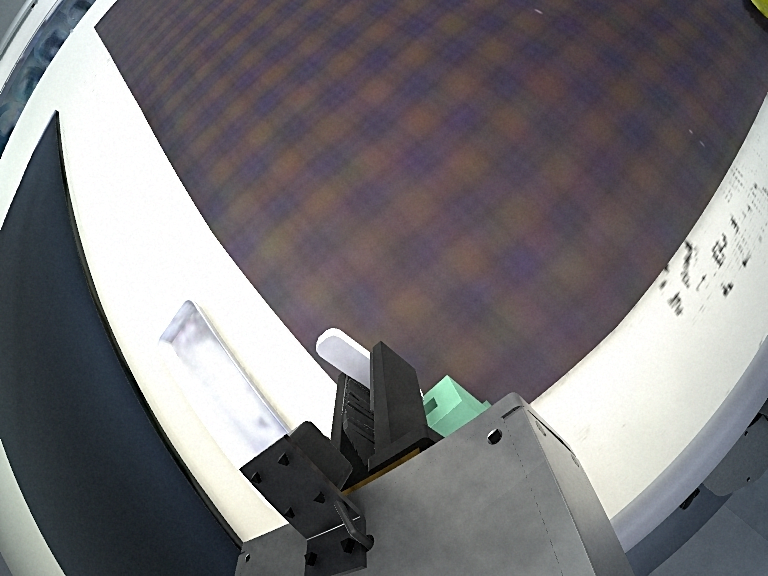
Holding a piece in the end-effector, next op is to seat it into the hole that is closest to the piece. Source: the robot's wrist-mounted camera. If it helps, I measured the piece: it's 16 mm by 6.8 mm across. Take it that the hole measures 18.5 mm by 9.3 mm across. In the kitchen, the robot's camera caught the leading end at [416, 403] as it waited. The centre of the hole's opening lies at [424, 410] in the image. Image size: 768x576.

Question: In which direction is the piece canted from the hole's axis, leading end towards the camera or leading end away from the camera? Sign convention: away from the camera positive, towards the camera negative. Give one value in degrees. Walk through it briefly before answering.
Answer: Leading end at [416, 403]
50 mm back along its center line: [357, 362]
If it were straight, that would be at [357, 360]
The difference has a component of 1.6 px towards the camera
At about 0.78 px/mm, that's 1.6 / 0.78 = 2.1 mm
Its tail end leans asin(2.1 / 50) = 2° that way, so its leading end points away from the camera
So: 2
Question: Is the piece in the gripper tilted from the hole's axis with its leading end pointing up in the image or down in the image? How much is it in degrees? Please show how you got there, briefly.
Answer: Leading end at [416, 403]
50 mm back along its center line: [357, 362]
If it were straight, that would be at [357, 360]
The difference has a component of 2.2 px down in the image
At about 1.82 px/mm, that's 2.2 / 1.82 = 1.2 mm
Its tail end leans asin(1.2 / 50) = 1° that way, so its leading end points up in the image
So: 1° up
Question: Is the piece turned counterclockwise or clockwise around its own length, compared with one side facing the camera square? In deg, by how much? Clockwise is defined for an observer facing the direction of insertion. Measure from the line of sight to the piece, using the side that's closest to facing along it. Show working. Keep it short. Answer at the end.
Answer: Across its leading end, its midline runs from [408, 409] to [424, 397]
Square to the camera, that would run from [410, 412] to [422, 395]
So it's rolled about 29° clockwise
So: 29° clockwise
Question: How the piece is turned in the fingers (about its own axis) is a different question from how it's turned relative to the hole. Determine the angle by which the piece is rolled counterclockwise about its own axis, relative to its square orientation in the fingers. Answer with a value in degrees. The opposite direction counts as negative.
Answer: 2
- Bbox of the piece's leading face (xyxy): [407, 393, 425, 413]
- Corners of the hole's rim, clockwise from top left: [412, 415], [433, 397], [437, 405], [415, 424]
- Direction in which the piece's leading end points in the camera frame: [0.69, 0.60, 0.40]
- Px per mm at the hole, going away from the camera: 1.0
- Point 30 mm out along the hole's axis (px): [392, 387]
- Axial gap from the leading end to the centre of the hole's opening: 8.4 mm
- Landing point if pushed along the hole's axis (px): [425, 409]
